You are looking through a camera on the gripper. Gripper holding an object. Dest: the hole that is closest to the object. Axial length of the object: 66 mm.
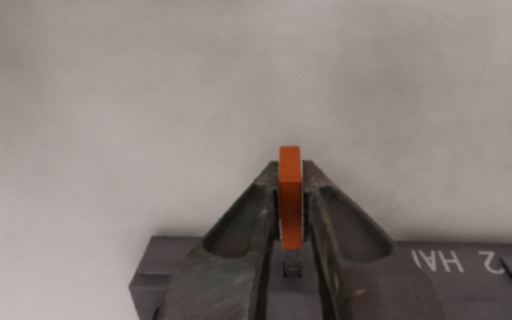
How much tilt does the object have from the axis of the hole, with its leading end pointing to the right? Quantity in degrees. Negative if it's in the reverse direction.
1

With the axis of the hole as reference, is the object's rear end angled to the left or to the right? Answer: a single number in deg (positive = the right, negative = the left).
-1

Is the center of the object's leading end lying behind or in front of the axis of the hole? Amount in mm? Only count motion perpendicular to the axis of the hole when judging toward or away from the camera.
In front, 4.1 mm

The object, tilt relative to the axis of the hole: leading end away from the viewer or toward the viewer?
Away

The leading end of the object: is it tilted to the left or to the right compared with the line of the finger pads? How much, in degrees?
0 degrees

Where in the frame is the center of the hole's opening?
(292, 269)

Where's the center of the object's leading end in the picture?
(292, 270)

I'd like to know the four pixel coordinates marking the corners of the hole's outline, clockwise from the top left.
(282, 261), (301, 262), (302, 277), (282, 276)

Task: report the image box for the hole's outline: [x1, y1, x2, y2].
[282, 261, 302, 277]

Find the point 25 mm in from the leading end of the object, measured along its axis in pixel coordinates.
(291, 236)

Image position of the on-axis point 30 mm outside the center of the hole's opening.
(292, 221)

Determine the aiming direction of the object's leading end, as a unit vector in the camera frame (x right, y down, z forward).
[0.08, 0.77, 0.63]

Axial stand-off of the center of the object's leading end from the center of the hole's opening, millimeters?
3.7 mm

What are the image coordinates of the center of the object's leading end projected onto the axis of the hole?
(292, 263)

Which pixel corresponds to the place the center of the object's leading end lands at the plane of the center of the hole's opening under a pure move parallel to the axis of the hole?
(292, 276)

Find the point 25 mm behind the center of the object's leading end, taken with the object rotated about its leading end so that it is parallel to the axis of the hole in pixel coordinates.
(292, 229)

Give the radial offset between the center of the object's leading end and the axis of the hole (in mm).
4.1 mm
